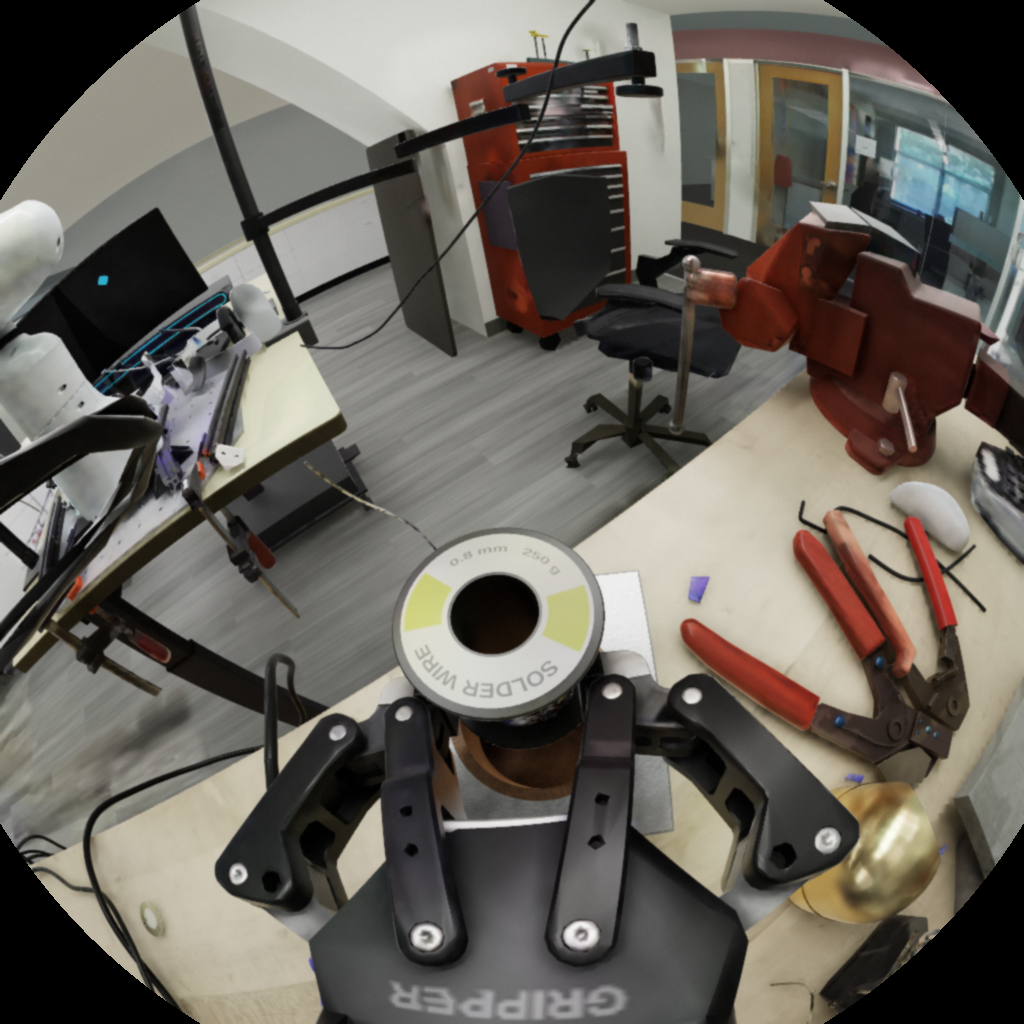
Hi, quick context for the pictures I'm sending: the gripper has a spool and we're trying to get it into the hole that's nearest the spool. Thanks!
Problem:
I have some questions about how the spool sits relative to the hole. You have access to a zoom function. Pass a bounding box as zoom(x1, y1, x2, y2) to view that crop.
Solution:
zoom(270, 440, 690, 860)
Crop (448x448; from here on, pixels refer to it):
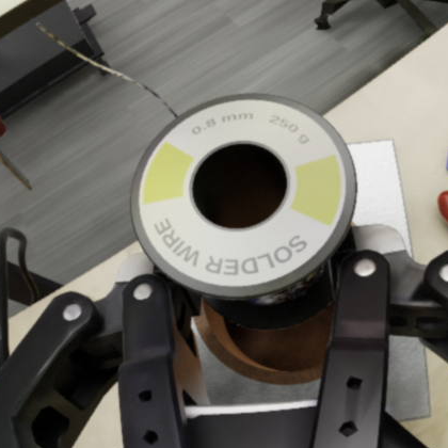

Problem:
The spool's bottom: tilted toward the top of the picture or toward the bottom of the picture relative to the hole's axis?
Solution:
down

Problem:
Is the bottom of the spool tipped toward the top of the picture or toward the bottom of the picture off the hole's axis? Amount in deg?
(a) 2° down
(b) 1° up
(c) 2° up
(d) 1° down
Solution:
a

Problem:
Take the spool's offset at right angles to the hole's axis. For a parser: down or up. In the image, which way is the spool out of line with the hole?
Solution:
up

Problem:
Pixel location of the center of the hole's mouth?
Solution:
(285, 289)

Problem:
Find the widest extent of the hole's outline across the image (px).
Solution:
170 px

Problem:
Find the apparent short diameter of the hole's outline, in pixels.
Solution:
158 px

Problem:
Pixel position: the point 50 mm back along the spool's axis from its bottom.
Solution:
(245, 192)

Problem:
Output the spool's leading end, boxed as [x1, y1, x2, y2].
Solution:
[191, 183, 349, 330]

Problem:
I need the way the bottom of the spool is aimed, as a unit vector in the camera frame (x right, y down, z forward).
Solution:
[0.14, 0.64, 0.76]

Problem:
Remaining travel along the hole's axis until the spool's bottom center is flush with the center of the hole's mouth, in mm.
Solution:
Unclear when looking along the axis: roughly 0 to 10 mm. A look from the side would settle it.

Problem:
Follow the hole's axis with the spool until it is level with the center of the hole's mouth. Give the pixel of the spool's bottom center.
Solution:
(270, 255)

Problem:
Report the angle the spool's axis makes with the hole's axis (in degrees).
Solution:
2°
